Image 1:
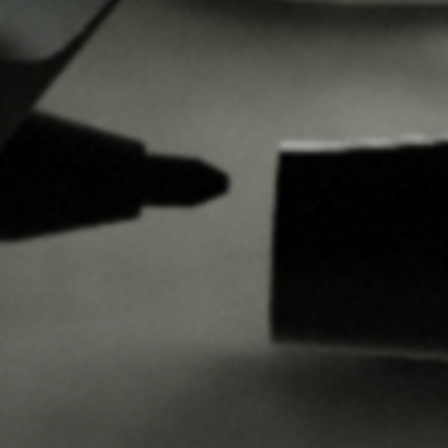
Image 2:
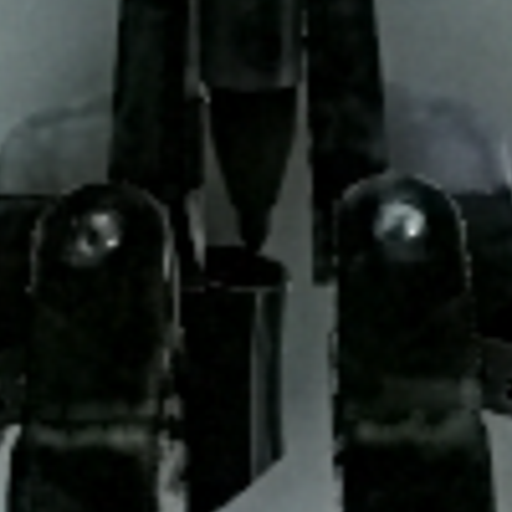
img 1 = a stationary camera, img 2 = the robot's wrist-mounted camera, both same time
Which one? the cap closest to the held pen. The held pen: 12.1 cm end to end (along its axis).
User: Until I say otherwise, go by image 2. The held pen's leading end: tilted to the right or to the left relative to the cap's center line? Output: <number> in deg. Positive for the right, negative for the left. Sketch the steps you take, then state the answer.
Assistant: Leading end at (254, 251)
30 mm back along its center line: (251, 16)
If it were straight, that would be at (301, 13)
The difference has a component of 48.5 px to the left
At about 8.66 px/mm, that's 48.5 / 8.66 = 5.6 mm
Its back end leans asin(5.6 / 30) = 11° that way, so its leading end points to the right
Answer: 11

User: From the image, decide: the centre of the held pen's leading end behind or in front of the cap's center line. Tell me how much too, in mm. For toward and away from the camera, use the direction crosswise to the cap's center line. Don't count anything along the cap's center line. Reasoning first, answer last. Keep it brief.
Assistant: Image 2: leading end at (254, 251), cap at (229, 265)
Image 1: leading end at (230, 183), cap at (277, 243)
Let g be the gap along the axis, d the offset away from image 2's camera, and s the offset to the right in image 2
s ≈ 2.7 mm
In image 2 it looks 2.2 mm out along the axis: 0.93 g + 0.36 d = 2.2
In image 1 it looks -4.5 mm across the axis (down is positive): 0.87 d - 0.49 s = -4.5
Solving: g = 3.8 mm, d = -3.7 mm
Answer: 3.7 mm in front

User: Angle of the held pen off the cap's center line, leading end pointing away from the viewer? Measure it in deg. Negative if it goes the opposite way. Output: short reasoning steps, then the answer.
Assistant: If it were straight, the held pen would be seen about 70° from end-on
It's seen about 63° from end-on
Its back end leans 70 - 63 = 7° toward the viewer, so its leading end points away from the viewer
Answer: 7

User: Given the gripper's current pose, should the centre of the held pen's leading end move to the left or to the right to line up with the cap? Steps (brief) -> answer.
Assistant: Leading end at (254, 251), cap at (229, 265)
Gap along the axis ≈ 3.8 mm
Pushed straight in, it lands at (248, 280)
Its miss has a component of 21.4 px to the right
Scale that way ≈ 8.08 px/mm
Offset = 21.4 / 8.08 = 2.6 mm
Answer: Left

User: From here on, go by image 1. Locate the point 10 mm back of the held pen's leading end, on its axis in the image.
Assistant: (97, 176)

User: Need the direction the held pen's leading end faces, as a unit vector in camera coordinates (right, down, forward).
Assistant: [0.95, 0.07, 0.31]

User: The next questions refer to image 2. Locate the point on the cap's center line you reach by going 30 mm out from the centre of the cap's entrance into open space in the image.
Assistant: (274, 34)

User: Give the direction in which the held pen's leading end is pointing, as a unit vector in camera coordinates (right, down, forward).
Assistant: [0.01, 0.95, 0.32]

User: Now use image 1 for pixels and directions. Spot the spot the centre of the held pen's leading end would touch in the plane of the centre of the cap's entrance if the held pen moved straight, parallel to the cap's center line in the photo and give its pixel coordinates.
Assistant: (280, 185)
